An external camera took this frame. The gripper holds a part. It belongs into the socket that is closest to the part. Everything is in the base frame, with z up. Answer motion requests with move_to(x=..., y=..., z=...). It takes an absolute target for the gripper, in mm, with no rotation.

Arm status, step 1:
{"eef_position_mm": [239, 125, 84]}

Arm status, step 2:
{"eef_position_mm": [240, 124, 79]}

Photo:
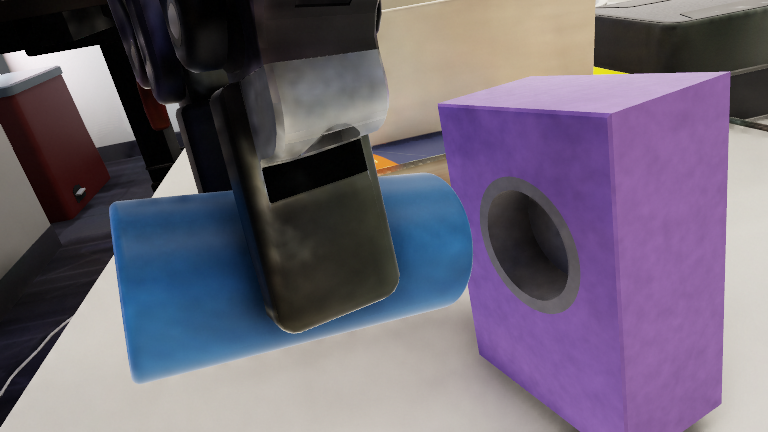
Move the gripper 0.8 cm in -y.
move_to(x=240, y=116, z=79)
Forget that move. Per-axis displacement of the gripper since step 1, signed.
[1, -1, -5]
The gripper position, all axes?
[240, 124, 79]
